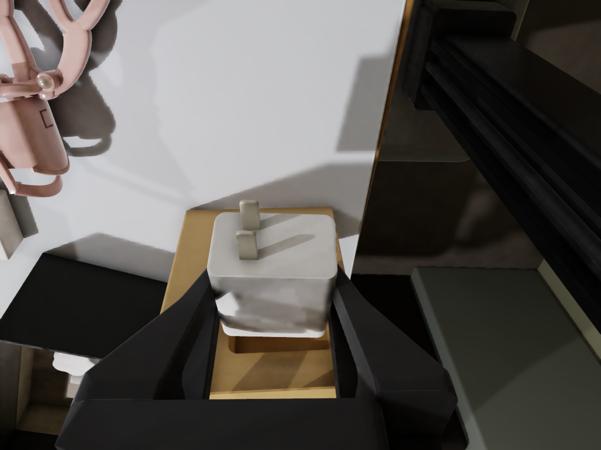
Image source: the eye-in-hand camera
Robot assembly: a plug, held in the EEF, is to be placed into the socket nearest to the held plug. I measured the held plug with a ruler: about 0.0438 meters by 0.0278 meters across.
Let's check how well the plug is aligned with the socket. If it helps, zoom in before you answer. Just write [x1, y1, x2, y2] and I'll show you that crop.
[170, 120, 500, 450]
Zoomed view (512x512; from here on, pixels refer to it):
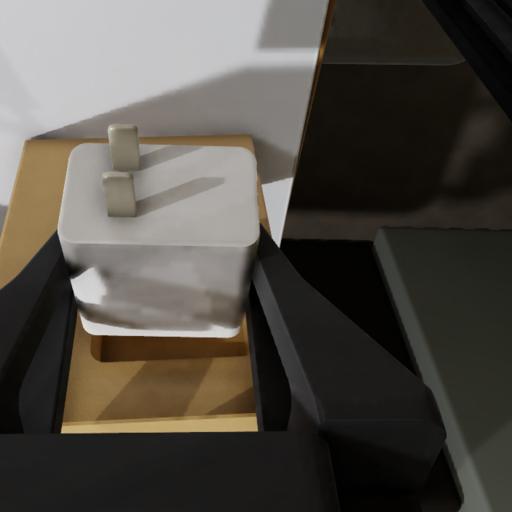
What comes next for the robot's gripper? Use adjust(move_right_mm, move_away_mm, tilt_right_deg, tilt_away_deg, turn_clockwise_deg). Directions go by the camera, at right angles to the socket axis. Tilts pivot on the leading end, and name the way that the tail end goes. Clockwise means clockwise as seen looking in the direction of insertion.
adjust(2.3, 2.0, 0, 15, -4)
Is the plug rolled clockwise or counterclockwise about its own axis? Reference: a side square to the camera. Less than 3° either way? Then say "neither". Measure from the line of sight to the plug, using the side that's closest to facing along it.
clockwise
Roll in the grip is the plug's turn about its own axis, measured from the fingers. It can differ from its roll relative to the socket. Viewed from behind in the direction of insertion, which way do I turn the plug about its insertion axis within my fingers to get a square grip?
Anticlockwise
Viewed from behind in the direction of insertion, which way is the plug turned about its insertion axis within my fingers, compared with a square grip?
Clockwise
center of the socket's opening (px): (172, 314)
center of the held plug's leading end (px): (164, 290)
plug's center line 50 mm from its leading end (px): (161, 189)
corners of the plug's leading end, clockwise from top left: (91, 246), (240, 249), (242, 339), (80, 336)
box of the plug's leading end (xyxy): [80, 246, 242, 339]
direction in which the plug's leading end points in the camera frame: [-0.03, 0.61, 0.79]
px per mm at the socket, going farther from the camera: 2.7
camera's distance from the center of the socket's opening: 20.4 cm
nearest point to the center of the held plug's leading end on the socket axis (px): (172, 285)
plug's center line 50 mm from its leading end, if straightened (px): (158, 150)
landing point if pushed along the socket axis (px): (165, 320)
